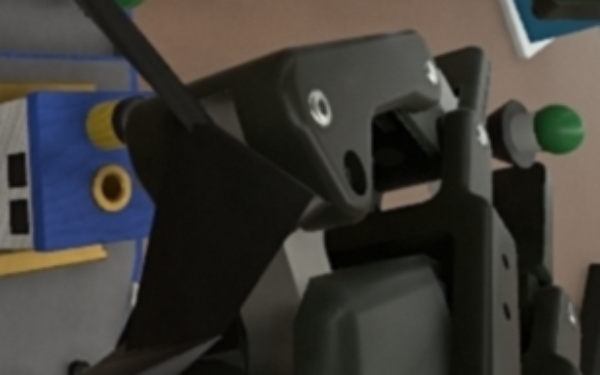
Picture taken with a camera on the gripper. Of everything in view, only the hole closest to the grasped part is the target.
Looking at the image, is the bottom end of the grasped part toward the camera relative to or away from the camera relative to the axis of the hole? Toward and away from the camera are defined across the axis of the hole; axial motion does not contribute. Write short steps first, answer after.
Leading end at [140, 179], hole at [113, 187]
Gap along the axis ≈ 10.5 mm
Pushed straight in, it lands at [122, 181]
Its miss has a component of 9.7 px away from the camera
Scale that way ≈ 2.25 px/mm
Offset = 9.7 / 2.25 = 4.3 mm
Answer: away

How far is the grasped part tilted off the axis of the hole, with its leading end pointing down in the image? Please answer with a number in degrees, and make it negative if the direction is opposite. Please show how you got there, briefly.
Leading end at [140, 179]
50 mm back along its center line: [242, 167]
If it were straight, that would be at [242, 169]
The difference has a component of 2.1 px up in the image
At about 3.33 px/mm, that's 2.1 / 3.33 = 0.6 mm
Its tail end leans asin(0.6 / 50) = 1° that way, so its leading end points down in the image
Answer: 1

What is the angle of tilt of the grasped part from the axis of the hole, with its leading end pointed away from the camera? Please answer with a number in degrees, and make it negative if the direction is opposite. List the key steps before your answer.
If it were straight, the grasped part would be seen about 39° from end-on
It's seen about 39° from end-on
Its tail end leans 39 - 39 = 0°
Answer: 0

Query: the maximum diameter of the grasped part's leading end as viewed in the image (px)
21

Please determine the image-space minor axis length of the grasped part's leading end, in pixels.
16

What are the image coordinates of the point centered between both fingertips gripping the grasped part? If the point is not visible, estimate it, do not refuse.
[476, 121]

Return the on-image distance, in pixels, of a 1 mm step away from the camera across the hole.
2.3

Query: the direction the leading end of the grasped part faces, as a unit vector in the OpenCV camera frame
[-0.67, 0.22, 0.71]

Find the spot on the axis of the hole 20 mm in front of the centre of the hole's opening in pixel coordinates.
[148, 184]

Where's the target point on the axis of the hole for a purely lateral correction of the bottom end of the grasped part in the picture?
[131, 186]
